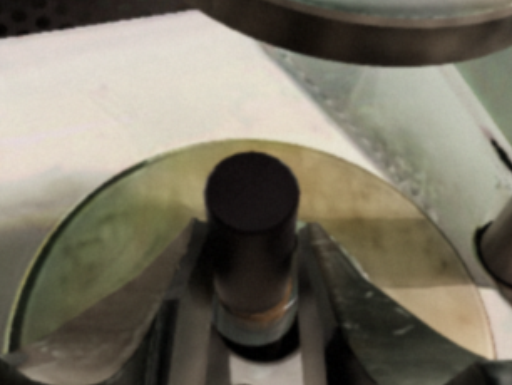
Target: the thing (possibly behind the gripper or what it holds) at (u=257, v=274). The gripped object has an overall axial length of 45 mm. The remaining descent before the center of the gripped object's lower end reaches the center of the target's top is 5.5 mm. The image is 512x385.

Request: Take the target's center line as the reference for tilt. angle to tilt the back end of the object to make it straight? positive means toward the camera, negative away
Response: -7.2°
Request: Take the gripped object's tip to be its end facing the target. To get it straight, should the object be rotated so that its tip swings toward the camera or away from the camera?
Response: Toward the camera
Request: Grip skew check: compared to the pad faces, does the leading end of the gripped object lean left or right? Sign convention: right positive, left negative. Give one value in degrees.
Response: -0.1
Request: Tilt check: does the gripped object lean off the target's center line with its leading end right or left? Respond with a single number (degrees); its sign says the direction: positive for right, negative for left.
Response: 3.9
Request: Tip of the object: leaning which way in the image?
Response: Right
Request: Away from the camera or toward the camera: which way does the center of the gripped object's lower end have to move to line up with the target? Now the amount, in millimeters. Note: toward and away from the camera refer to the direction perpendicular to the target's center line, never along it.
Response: away, 5 mm
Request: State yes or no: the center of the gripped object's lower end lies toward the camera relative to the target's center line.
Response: yes
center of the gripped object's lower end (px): (252, 279)
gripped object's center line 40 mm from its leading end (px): (251, 202)
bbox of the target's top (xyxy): [210, 233, 305, 318]
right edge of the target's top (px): (305, 283)
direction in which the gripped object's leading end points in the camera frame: [0.00, 0.50, 0.87]
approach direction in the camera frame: [-0.09, 0.59, 0.80]
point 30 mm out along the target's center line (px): (271, 209)
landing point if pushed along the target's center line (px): (250, 289)
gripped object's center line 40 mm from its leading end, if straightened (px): (270, 183)
